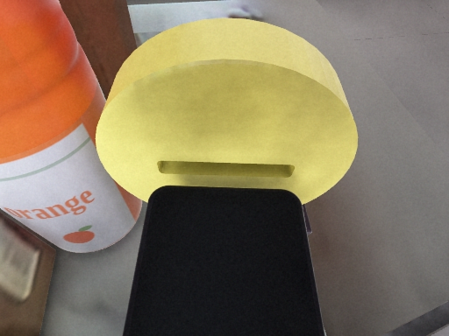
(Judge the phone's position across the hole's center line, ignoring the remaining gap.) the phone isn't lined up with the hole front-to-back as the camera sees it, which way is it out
forward, toward the camera
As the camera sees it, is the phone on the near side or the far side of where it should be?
the near side
